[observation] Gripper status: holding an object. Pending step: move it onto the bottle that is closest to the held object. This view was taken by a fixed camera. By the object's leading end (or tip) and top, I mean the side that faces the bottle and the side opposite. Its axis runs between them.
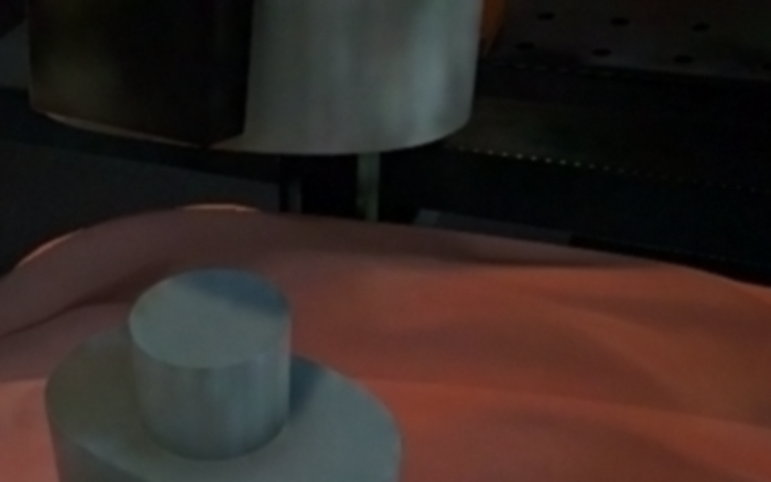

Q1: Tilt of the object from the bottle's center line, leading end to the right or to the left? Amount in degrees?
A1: left, 2 degrees
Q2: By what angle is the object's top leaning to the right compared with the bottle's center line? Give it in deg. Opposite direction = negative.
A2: 2
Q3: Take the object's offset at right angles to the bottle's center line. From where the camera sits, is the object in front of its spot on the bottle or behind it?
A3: behind
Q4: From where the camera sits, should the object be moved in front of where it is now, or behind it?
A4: in front
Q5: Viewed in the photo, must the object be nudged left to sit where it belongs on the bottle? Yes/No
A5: Yes
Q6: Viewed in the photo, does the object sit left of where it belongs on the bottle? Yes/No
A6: No
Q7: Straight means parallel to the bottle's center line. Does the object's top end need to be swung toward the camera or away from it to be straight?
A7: The top end needs to be swung toward the camera.
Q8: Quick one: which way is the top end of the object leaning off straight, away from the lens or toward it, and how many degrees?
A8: Away from the lens, 15°
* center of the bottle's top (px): [208, 316]
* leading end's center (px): [239, 110]
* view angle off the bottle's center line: 53 degrees
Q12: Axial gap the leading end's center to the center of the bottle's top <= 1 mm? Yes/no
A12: no
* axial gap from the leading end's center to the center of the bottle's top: 21 mm
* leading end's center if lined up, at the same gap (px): [200, 145]
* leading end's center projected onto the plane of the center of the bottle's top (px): [243, 280]
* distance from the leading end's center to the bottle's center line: 8 mm
